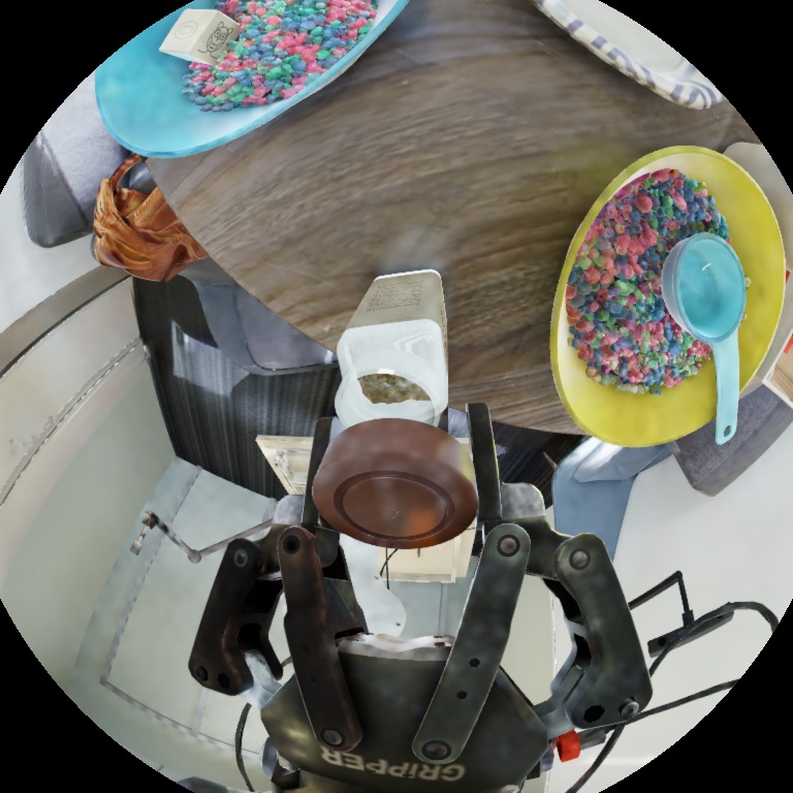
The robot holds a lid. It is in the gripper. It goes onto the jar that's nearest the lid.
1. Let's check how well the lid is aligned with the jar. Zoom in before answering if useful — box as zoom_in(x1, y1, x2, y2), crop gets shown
zoom_in(230, 290, 530, 590)
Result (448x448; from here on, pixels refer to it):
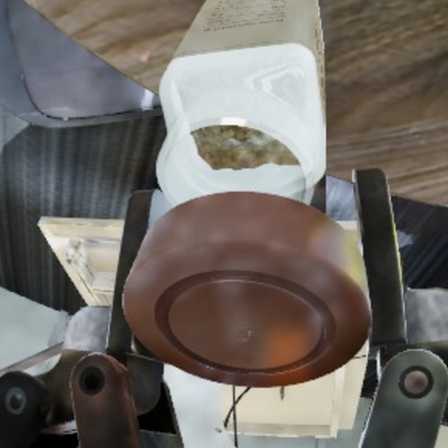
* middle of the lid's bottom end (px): (250, 279)
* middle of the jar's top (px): (233, 183)
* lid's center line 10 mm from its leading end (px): (245, 320)
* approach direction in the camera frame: [0.12, -0.64, 0.76]
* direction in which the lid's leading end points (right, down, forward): [0.10, -0.55, 0.83]
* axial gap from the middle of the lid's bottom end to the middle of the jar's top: 28.1 mm
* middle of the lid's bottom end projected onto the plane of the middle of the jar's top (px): (265, 182)
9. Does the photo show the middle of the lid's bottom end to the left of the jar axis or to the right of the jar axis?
right
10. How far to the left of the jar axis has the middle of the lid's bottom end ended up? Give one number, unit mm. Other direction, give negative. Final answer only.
-7.3
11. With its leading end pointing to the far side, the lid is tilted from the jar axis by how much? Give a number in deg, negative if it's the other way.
7
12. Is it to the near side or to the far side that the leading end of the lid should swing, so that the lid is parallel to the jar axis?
near side
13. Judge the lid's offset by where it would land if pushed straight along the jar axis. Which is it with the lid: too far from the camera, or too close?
Too close to the camera, 2.3 mm.
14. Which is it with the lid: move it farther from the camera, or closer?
Move it farther from the camera, 2.3 mm.
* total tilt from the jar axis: 7 degrees
